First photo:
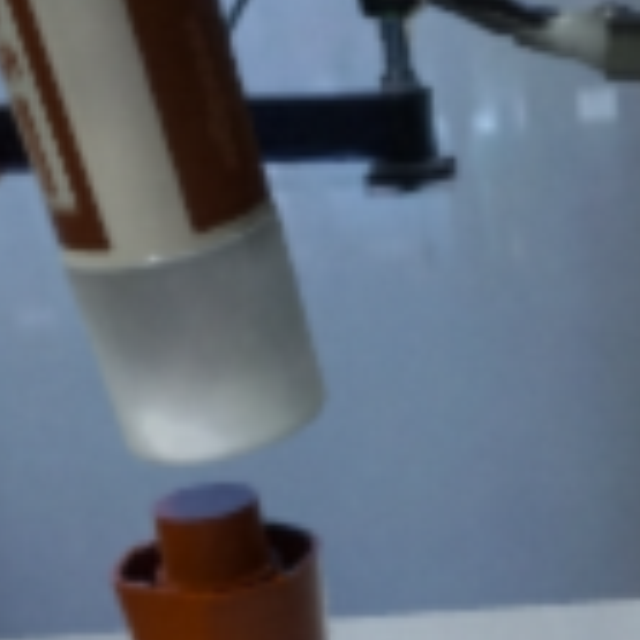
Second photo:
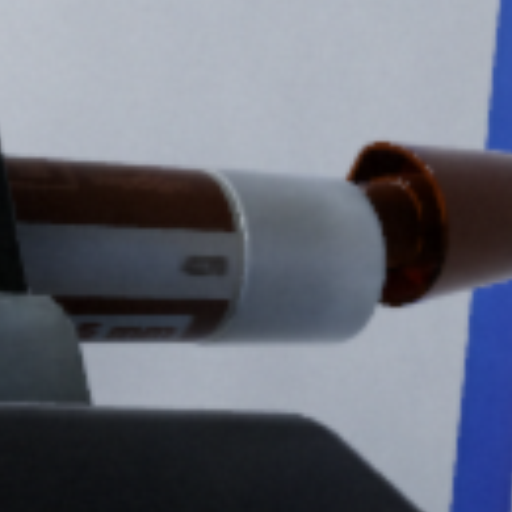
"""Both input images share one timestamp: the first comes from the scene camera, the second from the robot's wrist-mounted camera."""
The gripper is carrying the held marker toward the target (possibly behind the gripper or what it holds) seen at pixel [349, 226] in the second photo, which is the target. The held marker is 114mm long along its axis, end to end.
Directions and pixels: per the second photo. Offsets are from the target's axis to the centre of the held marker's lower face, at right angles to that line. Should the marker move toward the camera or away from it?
away
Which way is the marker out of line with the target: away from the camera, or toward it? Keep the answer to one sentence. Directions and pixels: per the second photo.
It is out of line toward the camera.
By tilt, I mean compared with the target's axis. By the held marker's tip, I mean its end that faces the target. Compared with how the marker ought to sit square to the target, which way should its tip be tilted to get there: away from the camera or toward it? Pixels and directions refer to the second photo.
Away from the camera
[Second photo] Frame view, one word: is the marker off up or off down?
down
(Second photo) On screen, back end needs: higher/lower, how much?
Lower, 6.0°
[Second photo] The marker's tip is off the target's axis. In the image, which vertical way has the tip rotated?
Down
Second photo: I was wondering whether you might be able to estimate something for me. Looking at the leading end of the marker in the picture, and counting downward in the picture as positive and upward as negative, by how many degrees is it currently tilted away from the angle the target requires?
+6.0°
